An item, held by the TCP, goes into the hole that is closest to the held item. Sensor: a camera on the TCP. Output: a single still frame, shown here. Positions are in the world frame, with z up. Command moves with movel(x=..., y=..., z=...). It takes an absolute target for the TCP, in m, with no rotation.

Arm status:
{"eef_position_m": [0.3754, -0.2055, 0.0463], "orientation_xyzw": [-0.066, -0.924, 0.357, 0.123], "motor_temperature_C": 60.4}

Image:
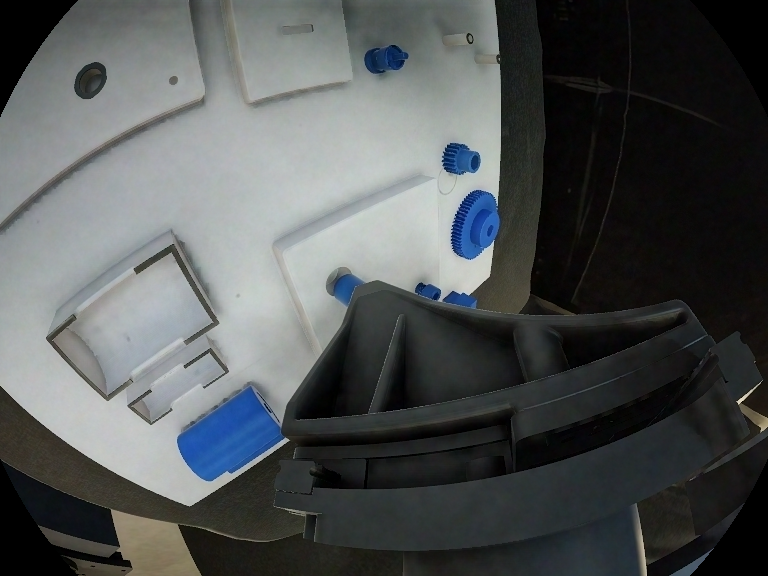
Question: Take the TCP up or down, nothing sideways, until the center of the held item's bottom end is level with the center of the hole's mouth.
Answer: movel(x=0.3754, y=-0.2055, z=0.0426)
